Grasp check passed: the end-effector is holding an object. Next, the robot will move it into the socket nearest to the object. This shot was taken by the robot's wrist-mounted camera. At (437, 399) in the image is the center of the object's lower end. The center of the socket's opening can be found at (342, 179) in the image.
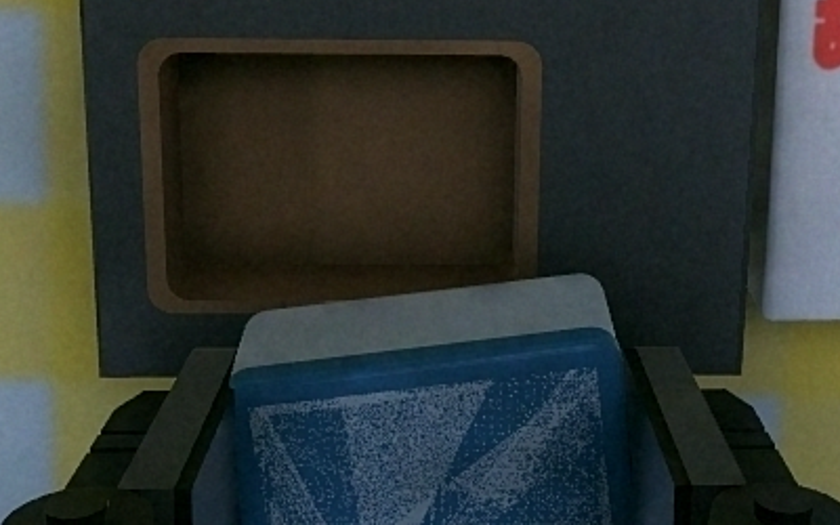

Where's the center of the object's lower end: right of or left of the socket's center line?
Right
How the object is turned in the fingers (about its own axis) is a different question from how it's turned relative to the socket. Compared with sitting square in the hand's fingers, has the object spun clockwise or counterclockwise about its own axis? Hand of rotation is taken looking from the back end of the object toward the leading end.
Counterclockwise
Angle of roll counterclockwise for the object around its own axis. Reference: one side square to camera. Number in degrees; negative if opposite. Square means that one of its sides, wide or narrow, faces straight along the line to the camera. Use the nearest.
+7.6
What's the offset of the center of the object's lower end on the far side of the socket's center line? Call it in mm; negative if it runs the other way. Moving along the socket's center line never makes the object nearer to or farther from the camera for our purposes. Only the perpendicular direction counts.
+25
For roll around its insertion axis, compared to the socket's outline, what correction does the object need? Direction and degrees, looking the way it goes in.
Clockwise 7.3°
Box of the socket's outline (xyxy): [157, 52, 522, 300]
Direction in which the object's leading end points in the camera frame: [-0.04, -0.25, 0.97]
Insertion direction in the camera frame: [-0.05, -0.22, 0.97]
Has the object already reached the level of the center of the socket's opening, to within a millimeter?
No
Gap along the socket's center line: 6 mm
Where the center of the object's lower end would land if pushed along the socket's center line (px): (438, 375)
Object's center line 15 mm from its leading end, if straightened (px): (436, 467)
